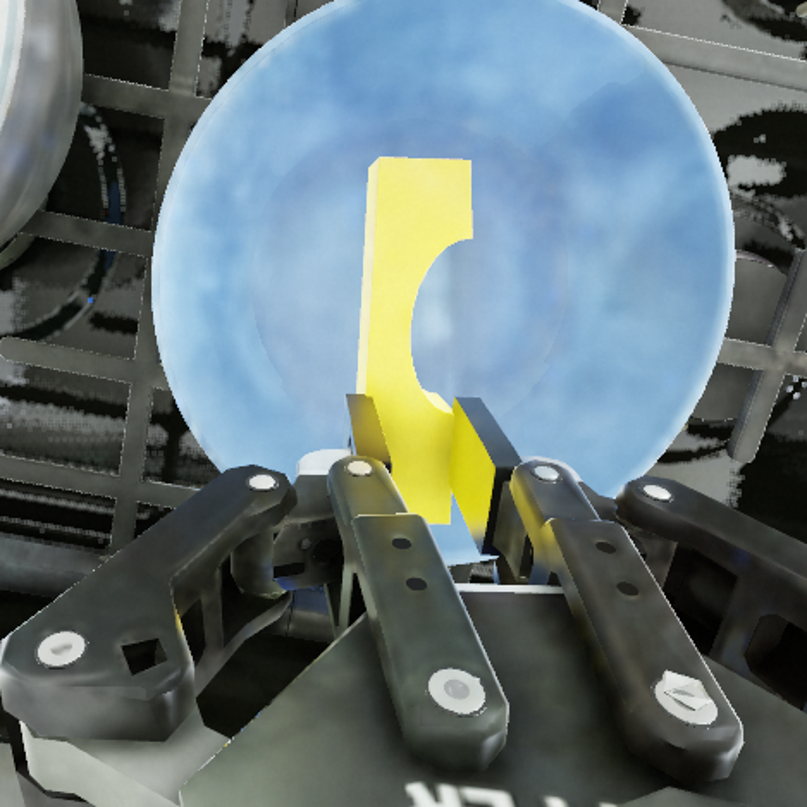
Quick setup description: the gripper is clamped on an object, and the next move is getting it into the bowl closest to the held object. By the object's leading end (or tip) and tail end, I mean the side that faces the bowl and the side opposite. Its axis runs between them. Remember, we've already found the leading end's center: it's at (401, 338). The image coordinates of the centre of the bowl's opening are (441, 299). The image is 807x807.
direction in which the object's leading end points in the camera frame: [0.00, -0.24, 0.97]
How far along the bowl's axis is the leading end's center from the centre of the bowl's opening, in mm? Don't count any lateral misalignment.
Can't tell exactly when looking along the axis: probably 2 to 23 mm. A side view would help.
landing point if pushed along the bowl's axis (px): (396, 334)
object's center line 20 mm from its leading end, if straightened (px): (412, 349)
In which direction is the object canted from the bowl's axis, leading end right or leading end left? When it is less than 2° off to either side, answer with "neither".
neither
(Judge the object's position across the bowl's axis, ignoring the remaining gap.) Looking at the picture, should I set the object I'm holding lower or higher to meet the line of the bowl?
higher
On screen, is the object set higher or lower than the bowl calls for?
lower
